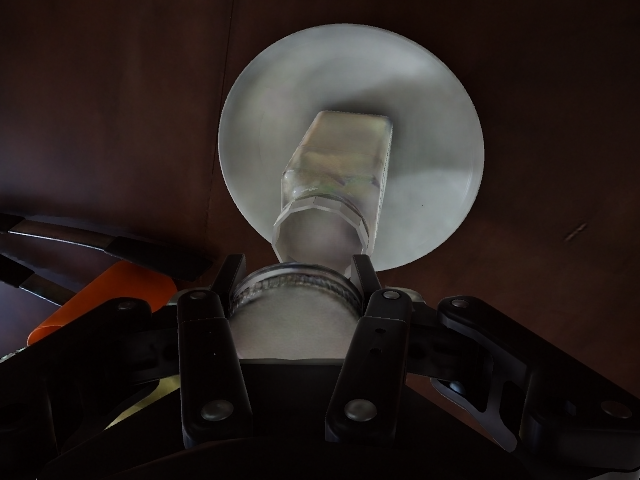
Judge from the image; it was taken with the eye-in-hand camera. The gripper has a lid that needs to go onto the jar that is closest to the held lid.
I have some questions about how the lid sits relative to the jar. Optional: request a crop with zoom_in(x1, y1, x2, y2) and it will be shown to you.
zoom_in(170, 170, 420, 420)
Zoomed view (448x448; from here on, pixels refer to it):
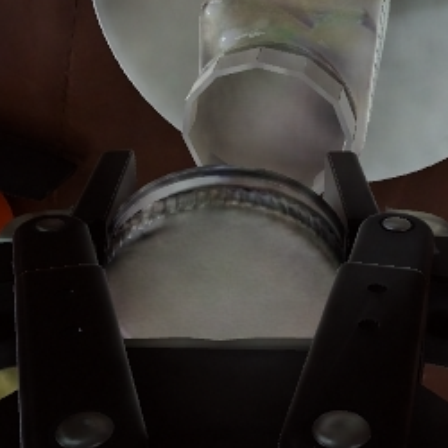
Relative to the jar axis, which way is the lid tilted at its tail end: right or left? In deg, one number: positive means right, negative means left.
11
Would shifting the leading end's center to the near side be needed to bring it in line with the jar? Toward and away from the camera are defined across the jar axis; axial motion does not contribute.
no
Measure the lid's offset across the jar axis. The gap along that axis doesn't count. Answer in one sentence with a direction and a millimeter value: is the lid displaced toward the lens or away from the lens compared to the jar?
It is displaced 1.7 mm toward the lens.
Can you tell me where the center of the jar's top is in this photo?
[265, 137]
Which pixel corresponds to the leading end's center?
[227, 259]
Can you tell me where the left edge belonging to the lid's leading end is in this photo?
[104, 235]
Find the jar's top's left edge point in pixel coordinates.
[183, 110]
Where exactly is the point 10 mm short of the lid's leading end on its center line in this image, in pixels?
[225, 300]
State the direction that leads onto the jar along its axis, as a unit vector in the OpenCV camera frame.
[0.19, -0.56, 0.81]
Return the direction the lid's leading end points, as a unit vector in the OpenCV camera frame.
[0.00, -0.57, 0.82]
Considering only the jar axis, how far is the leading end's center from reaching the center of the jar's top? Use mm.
40.4 mm
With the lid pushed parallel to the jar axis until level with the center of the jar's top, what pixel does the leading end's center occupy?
[269, 132]
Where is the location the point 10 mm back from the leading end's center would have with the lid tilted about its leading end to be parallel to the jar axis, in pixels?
[214, 299]
